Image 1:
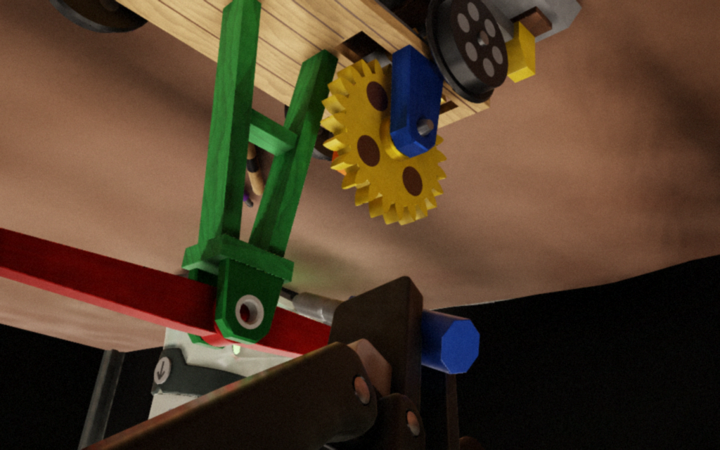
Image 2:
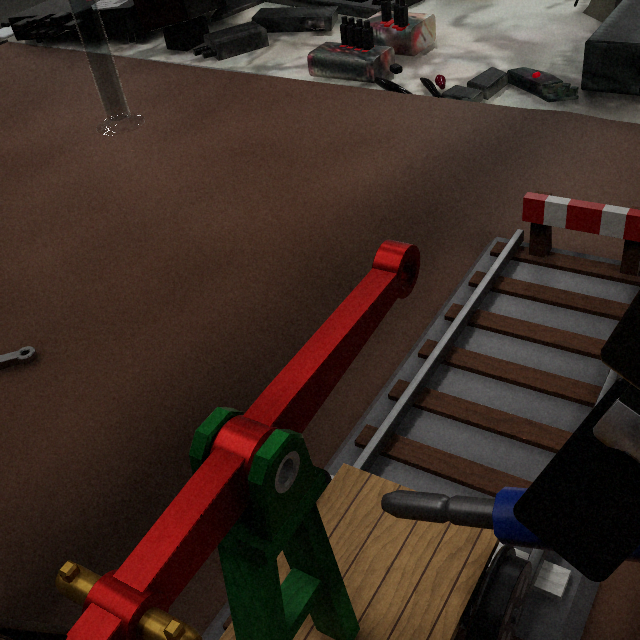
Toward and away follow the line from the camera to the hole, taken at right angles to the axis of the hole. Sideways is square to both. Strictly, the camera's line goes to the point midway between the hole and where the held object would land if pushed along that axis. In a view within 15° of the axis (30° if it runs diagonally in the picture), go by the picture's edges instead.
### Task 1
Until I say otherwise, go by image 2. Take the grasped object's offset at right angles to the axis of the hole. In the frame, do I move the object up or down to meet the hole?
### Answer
down
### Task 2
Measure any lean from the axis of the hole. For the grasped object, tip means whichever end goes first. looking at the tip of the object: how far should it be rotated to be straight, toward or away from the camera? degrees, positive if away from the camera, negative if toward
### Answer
-13.0°
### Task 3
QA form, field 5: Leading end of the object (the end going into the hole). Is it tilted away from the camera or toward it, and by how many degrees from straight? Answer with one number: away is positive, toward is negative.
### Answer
13.0°
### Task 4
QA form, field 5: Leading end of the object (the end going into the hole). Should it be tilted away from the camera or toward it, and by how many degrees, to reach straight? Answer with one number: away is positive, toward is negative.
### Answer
-13.0°
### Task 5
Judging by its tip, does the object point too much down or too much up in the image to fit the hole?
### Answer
down
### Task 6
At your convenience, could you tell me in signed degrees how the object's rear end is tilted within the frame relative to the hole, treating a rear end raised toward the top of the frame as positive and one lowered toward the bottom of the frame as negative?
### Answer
+13.2°
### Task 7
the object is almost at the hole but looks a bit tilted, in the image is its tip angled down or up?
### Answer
its tip is angled down.
